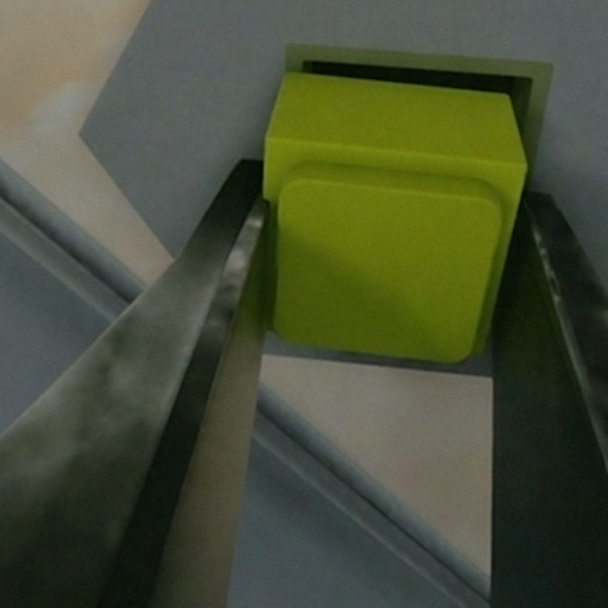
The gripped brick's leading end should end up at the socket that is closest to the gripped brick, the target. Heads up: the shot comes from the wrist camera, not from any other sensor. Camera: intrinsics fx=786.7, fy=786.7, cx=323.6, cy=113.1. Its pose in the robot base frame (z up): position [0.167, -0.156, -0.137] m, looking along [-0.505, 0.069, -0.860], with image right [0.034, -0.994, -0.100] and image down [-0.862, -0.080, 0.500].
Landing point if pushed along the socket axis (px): (385, 171)
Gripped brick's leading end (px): (384, 175)
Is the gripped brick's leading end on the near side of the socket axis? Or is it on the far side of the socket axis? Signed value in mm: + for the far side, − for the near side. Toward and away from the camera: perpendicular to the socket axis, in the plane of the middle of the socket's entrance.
1.6
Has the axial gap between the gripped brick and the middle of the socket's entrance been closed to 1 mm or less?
Yes
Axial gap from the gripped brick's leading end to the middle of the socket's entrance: 1.0 mm
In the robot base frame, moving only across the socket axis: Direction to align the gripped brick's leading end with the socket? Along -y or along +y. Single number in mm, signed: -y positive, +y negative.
3.2
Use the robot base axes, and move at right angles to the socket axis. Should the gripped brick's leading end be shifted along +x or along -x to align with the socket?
+x
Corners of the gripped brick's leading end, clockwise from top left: (285, 70), (509, 93), (473, 269), (276, 247)
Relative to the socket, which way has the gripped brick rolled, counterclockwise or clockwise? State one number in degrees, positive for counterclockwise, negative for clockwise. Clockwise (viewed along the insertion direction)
-2
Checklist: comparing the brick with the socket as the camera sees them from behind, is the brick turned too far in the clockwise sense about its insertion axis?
Yes
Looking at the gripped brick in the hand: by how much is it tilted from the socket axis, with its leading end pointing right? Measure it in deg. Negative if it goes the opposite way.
-1
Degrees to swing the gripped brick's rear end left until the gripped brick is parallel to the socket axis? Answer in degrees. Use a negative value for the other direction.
1
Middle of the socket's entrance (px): (406, 164)
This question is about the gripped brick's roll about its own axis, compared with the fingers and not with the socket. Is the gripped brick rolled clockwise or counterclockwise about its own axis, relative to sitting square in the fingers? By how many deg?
1 degree clockwise
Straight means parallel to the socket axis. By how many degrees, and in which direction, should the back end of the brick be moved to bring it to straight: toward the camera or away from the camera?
2°, away from the camera
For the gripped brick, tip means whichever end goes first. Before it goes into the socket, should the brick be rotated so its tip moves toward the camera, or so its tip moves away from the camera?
It should be rotated so its tip moves toward the camera.
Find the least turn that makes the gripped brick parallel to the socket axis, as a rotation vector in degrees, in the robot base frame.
[-1, -2, 0]
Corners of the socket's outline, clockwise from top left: (302, 59), (534, 77), (499, 257), (298, 238)
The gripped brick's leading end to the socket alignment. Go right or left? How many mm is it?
3.2 mm right
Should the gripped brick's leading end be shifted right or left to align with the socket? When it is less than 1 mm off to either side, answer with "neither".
Right
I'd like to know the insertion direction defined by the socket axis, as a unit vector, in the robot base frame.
[0.00, 0.00, -1.00]
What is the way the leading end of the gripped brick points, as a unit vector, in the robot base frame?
[-0.03, 0.01, -1.00]
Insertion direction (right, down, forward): [0.10, -0.50, 0.86]
